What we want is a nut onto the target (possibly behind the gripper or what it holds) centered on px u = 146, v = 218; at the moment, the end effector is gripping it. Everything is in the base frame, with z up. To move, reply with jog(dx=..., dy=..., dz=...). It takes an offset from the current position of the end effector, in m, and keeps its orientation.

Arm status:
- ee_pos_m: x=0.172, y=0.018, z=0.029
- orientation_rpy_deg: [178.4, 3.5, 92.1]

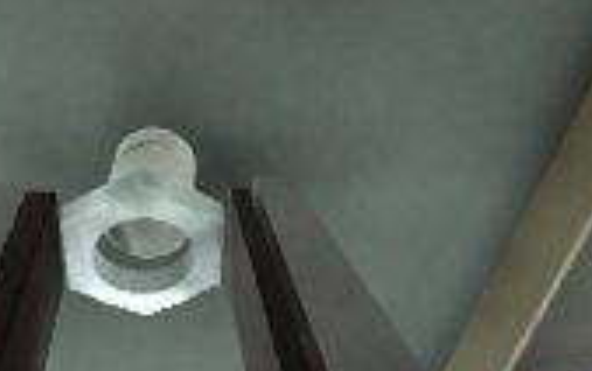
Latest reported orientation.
[178.4, 3.5, 92.1]

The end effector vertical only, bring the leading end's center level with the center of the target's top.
jog(dx=0.000, dy=0.000, dz=-0.003)
